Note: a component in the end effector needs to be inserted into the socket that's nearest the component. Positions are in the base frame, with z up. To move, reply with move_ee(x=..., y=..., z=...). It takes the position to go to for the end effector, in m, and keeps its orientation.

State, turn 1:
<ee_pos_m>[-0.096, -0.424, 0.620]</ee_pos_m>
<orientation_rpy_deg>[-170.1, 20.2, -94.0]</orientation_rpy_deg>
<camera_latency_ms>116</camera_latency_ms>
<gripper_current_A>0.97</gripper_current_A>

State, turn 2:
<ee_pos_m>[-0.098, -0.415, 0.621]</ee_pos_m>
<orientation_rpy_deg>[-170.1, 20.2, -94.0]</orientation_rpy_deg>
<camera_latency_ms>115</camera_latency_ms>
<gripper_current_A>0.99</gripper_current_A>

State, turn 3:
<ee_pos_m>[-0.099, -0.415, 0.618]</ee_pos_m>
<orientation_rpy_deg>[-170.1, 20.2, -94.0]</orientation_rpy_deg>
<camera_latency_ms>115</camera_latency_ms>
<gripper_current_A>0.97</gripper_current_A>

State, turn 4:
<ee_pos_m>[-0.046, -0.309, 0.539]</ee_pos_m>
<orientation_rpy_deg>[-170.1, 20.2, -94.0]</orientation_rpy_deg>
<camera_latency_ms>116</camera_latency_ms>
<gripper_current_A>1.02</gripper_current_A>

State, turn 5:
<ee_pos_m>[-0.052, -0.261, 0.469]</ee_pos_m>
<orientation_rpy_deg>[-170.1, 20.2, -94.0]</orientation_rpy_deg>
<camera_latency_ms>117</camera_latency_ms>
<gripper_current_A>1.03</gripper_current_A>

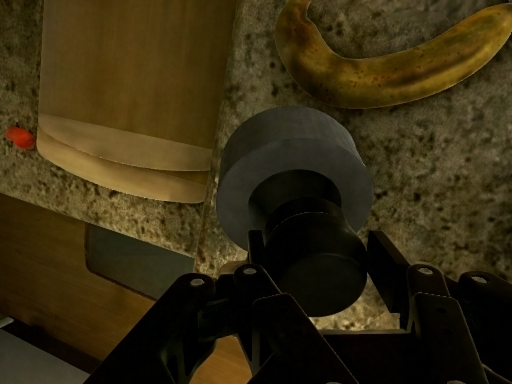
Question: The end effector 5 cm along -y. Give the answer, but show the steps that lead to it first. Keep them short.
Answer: Now at [-0.052, -0.261, 0.469]
Move by [0.000, -0.050, 0.000]
x: -0.052 + 0.000 = -0.052
y: -0.261 - 0.050 = -0.311
z: 0.469 + 0.000 = 0.469
Final answer: move_ee(x=-0.052, y=-0.311, z=0.469)
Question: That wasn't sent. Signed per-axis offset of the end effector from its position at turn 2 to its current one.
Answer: [0.046, 0.154, -0.152]
